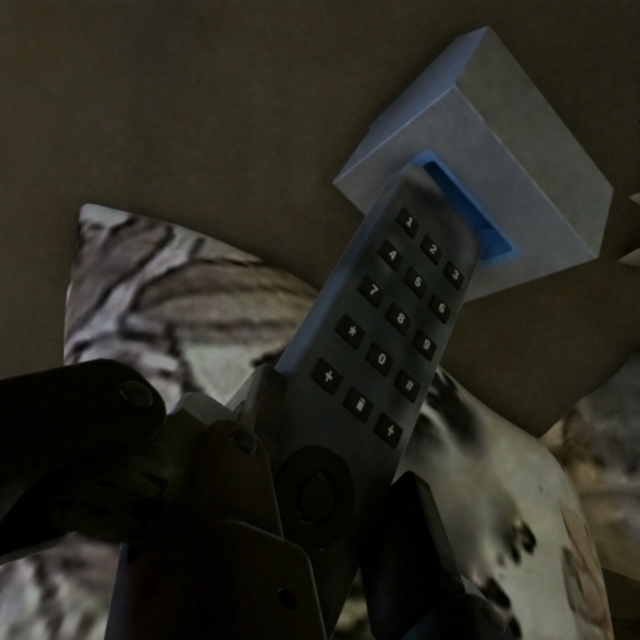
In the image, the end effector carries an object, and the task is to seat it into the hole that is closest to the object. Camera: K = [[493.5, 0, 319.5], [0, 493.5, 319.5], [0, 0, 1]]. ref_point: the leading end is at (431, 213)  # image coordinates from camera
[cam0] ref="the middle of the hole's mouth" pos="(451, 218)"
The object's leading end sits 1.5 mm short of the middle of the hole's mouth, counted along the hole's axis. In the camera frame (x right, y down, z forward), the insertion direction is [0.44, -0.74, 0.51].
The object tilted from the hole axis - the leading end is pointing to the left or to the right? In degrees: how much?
Left, 1°
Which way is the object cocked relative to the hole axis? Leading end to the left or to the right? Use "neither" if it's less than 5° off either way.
neither
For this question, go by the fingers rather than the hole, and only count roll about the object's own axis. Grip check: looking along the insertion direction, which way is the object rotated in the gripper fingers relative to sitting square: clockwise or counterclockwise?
Clockwise
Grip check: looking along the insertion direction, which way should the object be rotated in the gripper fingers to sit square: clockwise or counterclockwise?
Counterclockwise
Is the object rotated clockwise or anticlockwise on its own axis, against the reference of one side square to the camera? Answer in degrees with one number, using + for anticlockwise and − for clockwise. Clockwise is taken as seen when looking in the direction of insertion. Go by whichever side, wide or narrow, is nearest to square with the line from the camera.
-32
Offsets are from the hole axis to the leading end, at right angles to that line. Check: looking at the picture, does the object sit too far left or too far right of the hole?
Too far left
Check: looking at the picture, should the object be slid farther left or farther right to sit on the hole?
Farther right
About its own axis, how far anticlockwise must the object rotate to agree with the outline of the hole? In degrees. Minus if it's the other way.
4
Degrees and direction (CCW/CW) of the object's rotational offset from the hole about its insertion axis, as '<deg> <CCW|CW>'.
4 CW
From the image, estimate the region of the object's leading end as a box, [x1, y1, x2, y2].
[387, 160, 483, 252]
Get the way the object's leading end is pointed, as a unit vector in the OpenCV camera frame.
[0.42, -0.75, 0.51]
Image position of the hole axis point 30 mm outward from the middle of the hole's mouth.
(424, 275)
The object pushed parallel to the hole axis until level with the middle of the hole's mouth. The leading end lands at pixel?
(432, 211)
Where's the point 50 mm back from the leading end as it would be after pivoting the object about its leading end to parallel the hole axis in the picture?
(380, 312)
